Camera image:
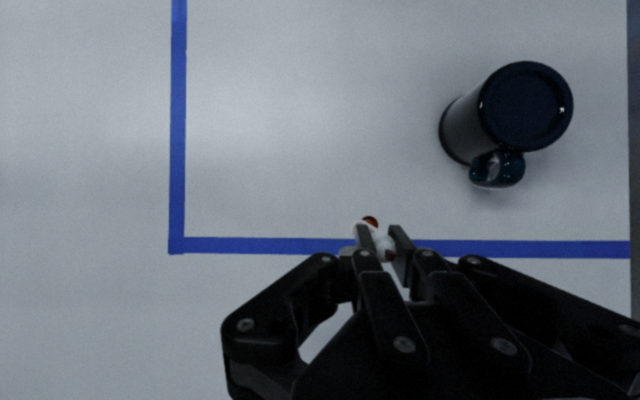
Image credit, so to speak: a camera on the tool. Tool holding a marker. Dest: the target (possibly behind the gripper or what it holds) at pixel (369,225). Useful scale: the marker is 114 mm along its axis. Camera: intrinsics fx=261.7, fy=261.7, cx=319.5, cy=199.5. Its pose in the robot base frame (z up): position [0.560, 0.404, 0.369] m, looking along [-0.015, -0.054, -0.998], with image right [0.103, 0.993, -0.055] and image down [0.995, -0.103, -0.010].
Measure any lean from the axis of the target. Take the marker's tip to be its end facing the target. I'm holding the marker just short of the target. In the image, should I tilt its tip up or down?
Down

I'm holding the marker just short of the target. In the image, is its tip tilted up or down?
Up

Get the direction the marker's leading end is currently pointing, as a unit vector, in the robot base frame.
[-0.03, -0.04, -1.00]

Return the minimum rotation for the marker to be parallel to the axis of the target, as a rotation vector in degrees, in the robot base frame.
[3, -2, 0]

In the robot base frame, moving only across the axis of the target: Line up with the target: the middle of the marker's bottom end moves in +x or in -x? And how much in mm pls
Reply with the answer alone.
-x, 1.4 mm

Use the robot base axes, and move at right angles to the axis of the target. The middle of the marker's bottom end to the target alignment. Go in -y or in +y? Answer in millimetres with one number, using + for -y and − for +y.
-9.8

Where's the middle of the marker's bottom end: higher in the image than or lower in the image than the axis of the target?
Lower

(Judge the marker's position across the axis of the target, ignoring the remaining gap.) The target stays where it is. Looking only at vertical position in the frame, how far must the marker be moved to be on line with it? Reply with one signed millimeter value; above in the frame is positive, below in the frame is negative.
+2.4 mm

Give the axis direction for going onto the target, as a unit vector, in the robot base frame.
[0.00, 0.00, -1.00]
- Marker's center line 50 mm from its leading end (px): (369, 237)
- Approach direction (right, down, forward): [0.06, 0.01, 1.00]
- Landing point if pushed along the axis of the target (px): (359, 228)
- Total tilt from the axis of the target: 3°
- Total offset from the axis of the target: 9.9 mm
